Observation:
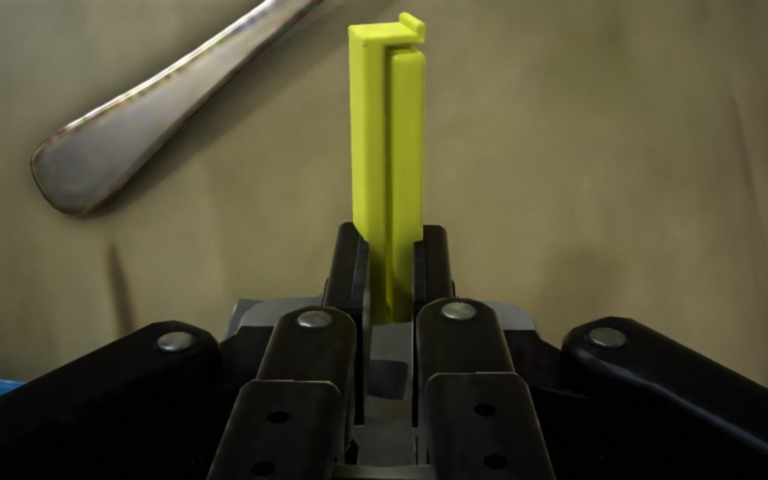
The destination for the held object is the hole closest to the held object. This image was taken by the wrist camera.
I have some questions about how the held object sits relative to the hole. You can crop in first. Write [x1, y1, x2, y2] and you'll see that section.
[190, 40, 570, 420]
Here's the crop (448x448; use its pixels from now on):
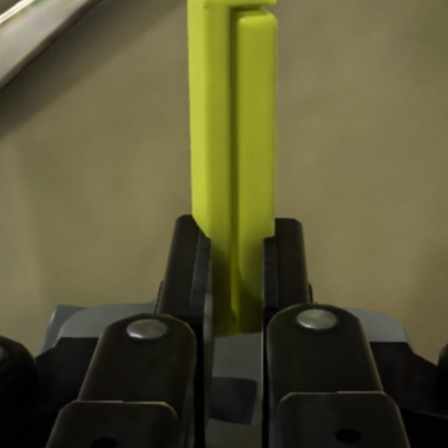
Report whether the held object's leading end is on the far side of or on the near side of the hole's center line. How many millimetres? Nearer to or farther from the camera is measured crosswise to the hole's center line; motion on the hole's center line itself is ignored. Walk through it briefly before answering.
Leading end at (232, 324), hole at (223, 398)
Gap along the axis ≈ 13.8 mm
Pushed straight in, it lands at (222, 395)
Its miss has a component of 2.6 px to the far side
Scale that way ≈ 3.35 px/mm
Offset = 2.6 / 3.35 = 0.8 mm
Final answer: far side, 0.8 mm
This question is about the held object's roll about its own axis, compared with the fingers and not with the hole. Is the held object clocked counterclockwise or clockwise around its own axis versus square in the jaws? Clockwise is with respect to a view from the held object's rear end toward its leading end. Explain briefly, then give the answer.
Across its leading end, its midline runs from (201, 328) to (261, 320)
Square in the fingers, that would run from (201, 324) to (263, 324)
So it's rolled about 17° counterclockwise
Final answer: counterclockwise
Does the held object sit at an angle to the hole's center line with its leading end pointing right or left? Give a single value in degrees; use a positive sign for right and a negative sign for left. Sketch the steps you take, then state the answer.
Leading end at (232, 324)
50 mm back along its center line: (230, 18)
If it were straight, that would be at (275, 21)
The difference has a component of 44.6 px left
At about 7.03 px/mm, that's 44.6 / 7.03 = 6.3 mm
Its rear end leans asin(6.3 / 50) = 7° that way, so its leading end points right
Final answer: 7
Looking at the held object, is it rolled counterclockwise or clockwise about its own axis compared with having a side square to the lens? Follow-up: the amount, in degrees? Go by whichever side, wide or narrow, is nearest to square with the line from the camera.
counterclockwise, 16°
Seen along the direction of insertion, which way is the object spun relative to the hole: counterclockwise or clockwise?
It's spun counterclockwise.
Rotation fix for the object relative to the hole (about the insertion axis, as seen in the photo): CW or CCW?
CW
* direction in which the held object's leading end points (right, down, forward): [0.01, 0.91, 0.42]
